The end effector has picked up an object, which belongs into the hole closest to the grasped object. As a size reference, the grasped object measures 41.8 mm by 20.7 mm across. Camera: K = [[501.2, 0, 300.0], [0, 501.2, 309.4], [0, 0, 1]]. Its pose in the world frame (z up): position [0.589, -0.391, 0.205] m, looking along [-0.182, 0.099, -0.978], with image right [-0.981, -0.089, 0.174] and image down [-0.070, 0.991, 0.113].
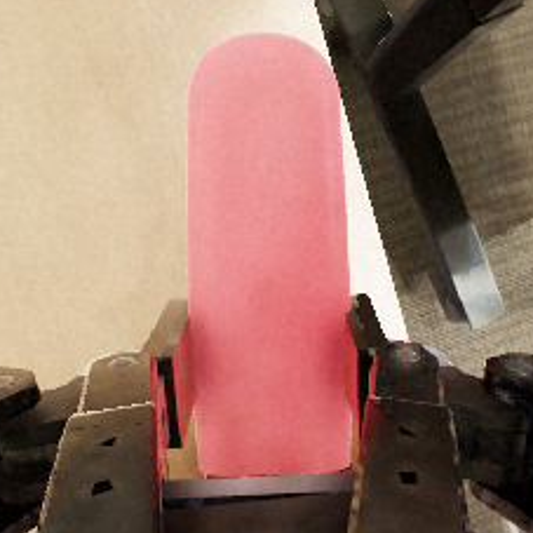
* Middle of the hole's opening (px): [282, 451]
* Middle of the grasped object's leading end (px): [275, 451]
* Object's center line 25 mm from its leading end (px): [272, 372]
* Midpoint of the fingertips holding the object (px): [272, 328]
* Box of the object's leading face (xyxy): [195, 428, 353, 477]
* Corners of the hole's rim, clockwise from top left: [203, 435], [346, 420], [369, 468], [203, 488]
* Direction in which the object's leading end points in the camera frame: [0.01, 0.94, 0.34]
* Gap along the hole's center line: 1.3 mm
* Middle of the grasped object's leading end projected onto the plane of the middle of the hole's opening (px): [275, 455]

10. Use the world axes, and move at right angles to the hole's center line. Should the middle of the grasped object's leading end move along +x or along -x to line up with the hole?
-x

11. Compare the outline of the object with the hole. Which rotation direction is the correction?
Counterclockwise

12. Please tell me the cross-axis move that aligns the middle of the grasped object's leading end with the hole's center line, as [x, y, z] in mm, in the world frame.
[-2.3, -0.7, -1.6]

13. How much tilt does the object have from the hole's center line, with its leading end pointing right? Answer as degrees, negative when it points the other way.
0

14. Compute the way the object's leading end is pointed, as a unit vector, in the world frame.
[-0.14, 0.97, -0.22]

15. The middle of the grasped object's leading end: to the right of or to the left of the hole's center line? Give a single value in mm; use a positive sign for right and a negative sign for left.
-2.1

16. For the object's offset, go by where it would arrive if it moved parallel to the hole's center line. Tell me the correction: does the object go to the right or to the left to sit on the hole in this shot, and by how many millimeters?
To the right, 2.1 millimeters

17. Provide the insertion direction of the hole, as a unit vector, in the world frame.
[-0.13, 0.96, -0.25]
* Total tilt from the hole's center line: 1 degree
